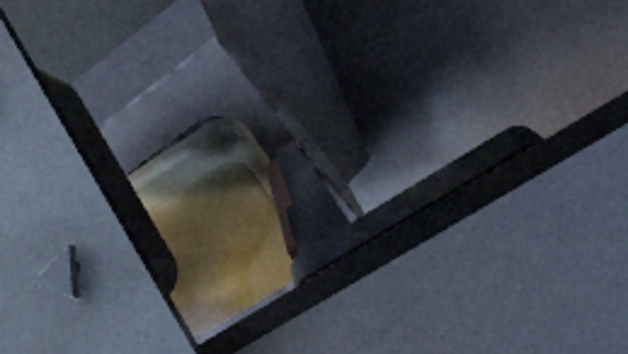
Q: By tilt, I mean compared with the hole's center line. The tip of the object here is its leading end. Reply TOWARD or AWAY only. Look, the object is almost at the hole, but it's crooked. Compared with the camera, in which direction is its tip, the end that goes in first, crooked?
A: AWAY
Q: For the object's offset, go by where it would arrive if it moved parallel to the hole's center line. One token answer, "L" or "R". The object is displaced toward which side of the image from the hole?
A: R
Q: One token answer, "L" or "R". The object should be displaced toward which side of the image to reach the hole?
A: L
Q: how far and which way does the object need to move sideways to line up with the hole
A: 1 mm left
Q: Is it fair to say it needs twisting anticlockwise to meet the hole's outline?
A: Yes
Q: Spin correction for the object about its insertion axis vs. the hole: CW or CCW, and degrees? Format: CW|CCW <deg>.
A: CCW 4
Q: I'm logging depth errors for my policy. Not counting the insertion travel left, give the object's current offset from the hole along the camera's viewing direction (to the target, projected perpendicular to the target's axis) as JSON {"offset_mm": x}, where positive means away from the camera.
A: {"offset_mm": -2}
